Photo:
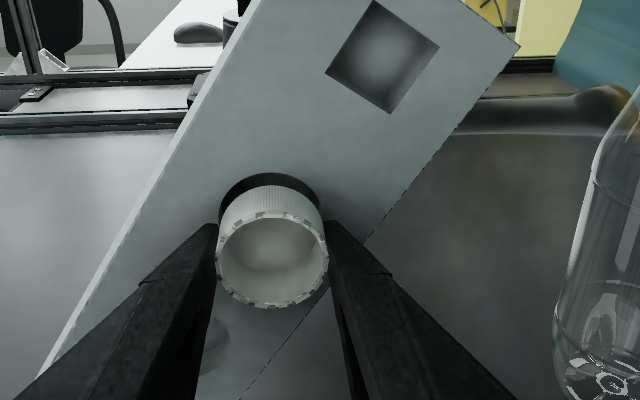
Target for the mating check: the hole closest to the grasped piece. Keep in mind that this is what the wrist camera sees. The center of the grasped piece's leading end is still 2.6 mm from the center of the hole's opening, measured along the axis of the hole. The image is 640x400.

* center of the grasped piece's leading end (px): [271, 228]
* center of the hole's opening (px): [270, 219]
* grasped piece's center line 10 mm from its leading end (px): [272, 246]
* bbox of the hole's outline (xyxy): [218, 172, 322, 262]
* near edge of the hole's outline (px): [270, 172]
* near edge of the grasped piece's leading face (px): [271, 183]
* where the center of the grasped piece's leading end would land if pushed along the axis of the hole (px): [271, 223]
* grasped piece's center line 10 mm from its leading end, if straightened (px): [272, 247]
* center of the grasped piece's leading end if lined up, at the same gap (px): [271, 223]
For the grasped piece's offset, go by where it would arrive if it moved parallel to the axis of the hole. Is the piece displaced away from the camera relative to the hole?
Yes
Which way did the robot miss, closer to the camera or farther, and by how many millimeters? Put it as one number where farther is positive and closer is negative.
+1.6 mm
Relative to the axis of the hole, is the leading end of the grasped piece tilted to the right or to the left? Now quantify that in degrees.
0°
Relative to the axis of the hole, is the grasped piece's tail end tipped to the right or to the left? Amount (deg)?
0°
